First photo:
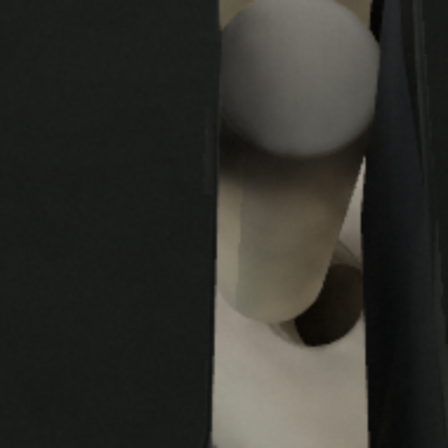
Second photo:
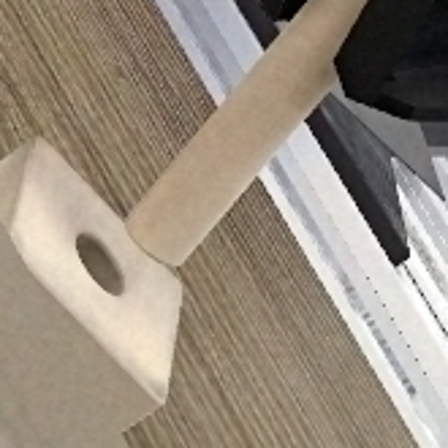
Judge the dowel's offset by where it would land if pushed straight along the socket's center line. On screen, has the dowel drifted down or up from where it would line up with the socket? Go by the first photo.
Up

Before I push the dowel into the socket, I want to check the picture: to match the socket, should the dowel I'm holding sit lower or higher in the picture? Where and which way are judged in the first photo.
lower

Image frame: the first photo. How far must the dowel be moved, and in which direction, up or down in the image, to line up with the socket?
0.9 mm down

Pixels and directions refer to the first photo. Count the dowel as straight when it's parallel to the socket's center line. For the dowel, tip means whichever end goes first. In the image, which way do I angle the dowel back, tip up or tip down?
Tip up

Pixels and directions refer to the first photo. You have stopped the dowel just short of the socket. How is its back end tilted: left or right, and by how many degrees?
Right, 13°

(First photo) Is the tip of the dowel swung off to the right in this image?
No.

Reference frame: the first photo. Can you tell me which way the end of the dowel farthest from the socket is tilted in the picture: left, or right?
Right

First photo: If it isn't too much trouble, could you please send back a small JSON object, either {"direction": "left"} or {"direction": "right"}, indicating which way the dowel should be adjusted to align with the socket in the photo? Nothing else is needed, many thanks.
{"direction": "right"}
